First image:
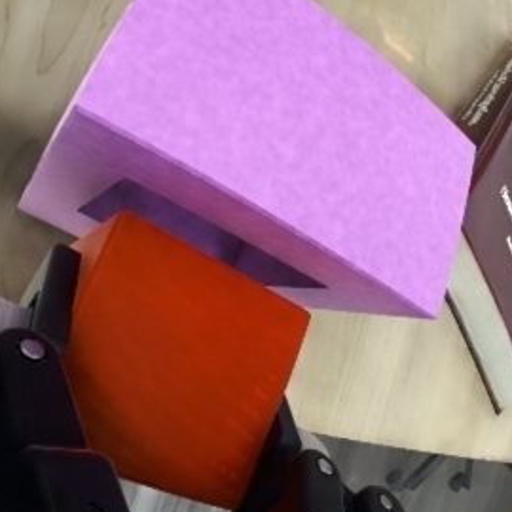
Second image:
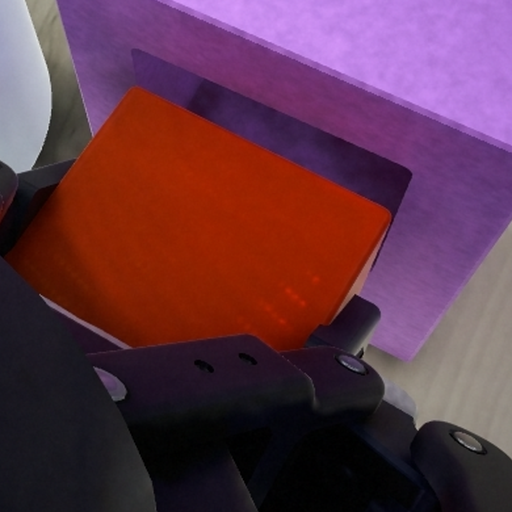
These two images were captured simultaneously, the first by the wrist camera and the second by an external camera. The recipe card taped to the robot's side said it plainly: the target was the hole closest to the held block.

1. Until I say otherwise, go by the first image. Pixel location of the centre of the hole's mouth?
(188, 244)
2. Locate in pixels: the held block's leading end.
(179, 273)
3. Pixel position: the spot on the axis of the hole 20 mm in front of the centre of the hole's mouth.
(158, 315)
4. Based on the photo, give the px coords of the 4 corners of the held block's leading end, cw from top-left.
(69, 242), (126, 203), (315, 310), (211, 315)
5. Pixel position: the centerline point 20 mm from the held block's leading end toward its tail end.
(150, 343)
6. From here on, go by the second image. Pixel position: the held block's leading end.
(250, 207)
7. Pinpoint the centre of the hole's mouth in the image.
(261, 169)
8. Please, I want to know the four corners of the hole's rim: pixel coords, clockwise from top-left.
(130, 44), (414, 171), (371, 274), (150, 168)
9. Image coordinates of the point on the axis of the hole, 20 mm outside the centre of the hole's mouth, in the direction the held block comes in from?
(213, 253)
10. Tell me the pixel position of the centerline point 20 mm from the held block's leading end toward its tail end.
(199, 287)
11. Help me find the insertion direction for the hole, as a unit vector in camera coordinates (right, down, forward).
[0.50, -0.83, 0.25]
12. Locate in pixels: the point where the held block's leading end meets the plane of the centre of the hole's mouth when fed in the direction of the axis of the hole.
(267, 177)
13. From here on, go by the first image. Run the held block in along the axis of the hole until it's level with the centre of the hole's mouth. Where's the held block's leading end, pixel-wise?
(190, 247)
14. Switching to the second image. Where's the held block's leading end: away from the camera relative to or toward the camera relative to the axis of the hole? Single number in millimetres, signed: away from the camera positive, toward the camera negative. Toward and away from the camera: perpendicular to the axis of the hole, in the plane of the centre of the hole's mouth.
1.9
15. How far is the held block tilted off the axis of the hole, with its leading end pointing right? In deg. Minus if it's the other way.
3
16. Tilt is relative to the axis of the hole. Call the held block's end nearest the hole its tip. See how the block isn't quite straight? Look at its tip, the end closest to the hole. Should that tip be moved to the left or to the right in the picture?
Left
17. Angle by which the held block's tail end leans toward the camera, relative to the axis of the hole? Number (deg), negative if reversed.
6
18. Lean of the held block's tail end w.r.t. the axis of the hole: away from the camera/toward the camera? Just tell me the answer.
Toward
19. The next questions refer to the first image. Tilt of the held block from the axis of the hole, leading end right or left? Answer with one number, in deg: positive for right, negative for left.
0
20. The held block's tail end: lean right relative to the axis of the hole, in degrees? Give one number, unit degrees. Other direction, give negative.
0
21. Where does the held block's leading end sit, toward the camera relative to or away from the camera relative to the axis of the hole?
Away
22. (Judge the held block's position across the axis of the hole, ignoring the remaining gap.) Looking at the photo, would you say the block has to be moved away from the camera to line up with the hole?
No
